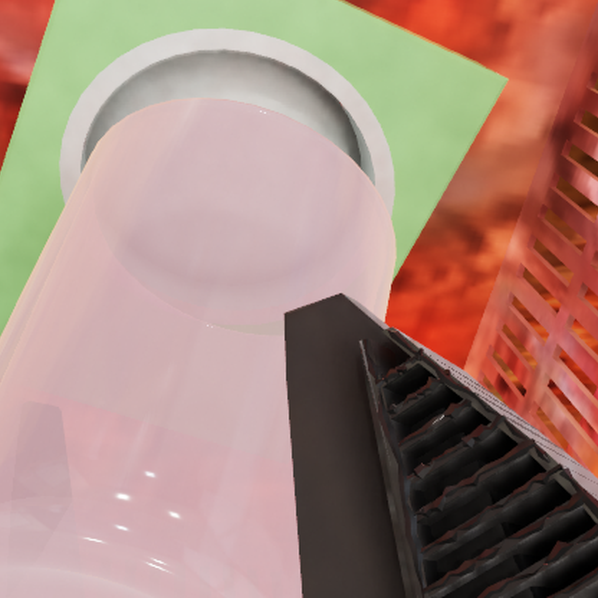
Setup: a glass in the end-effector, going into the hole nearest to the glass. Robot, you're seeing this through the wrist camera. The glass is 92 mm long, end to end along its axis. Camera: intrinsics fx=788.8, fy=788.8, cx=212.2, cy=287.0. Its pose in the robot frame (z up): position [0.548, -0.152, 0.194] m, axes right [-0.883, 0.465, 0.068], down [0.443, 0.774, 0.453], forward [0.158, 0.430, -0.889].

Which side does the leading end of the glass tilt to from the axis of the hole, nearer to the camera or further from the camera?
Nearer
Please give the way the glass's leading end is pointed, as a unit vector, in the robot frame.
[-0.36, -0.08, -0.93]
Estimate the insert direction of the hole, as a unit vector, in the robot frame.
[0.00, 0.00, -1.00]
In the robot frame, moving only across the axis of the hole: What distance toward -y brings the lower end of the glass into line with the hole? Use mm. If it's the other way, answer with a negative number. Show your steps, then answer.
Move to the right ≈ 0.7 mm, along [-0.97, 0.24, 0.00]
Move further from the camera ≈ 0.2 mm, along [0.24, 0.97, 0.00]
y: 0.7 × 0.24 + 0.2 × 0.97 = 0.4 mm
Answer: -0.4
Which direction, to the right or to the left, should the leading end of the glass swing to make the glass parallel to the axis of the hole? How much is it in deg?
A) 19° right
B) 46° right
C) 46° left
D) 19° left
D
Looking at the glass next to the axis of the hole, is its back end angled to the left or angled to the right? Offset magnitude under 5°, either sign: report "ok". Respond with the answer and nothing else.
Left
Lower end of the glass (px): [237, 229]
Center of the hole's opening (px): [230, 190]
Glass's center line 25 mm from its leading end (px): [210, 310]
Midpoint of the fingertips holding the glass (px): [154, 335]
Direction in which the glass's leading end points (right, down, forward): [0.22, -0.64, 0.74]
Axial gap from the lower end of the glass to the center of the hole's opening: 23.1 mm
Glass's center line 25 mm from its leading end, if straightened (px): [250, 284]
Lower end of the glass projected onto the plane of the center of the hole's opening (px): [227, 190]
